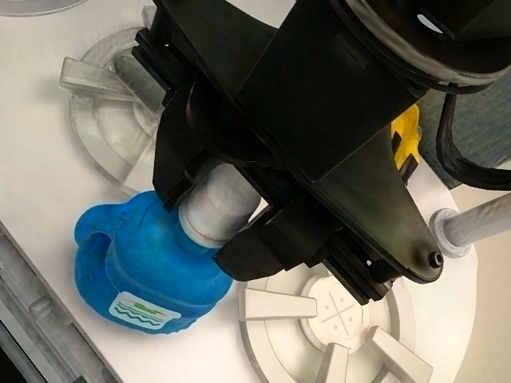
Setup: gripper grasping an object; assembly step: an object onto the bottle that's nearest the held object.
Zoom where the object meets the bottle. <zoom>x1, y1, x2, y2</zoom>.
<zoom>160, 160, 260, 260</zoom>
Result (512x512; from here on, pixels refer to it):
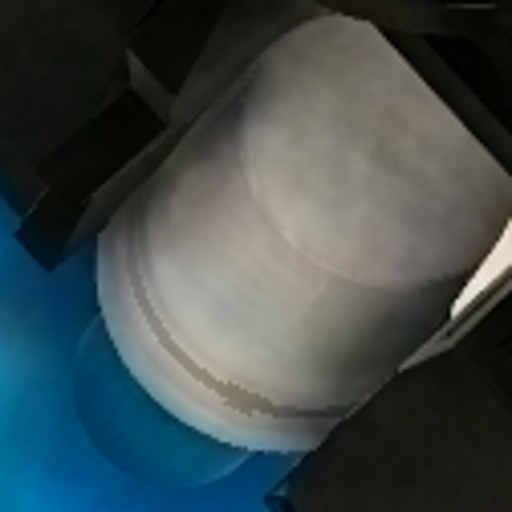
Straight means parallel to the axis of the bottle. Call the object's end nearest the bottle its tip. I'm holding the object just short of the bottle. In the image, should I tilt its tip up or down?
Up
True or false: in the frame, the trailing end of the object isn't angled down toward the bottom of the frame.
True
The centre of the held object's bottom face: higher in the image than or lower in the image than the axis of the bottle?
Higher
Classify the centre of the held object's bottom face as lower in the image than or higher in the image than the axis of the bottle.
Higher
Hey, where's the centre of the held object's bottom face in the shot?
[266, 285]
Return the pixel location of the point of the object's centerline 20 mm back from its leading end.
[362, 169]
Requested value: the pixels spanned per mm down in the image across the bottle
13.6
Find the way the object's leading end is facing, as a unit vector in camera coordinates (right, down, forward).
[-0.39, 0.41, 0.83]
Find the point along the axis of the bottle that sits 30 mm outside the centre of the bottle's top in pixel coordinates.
[381, 190]
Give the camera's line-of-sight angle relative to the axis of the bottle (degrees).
25°
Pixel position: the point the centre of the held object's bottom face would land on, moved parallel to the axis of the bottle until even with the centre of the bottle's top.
[258, 292]
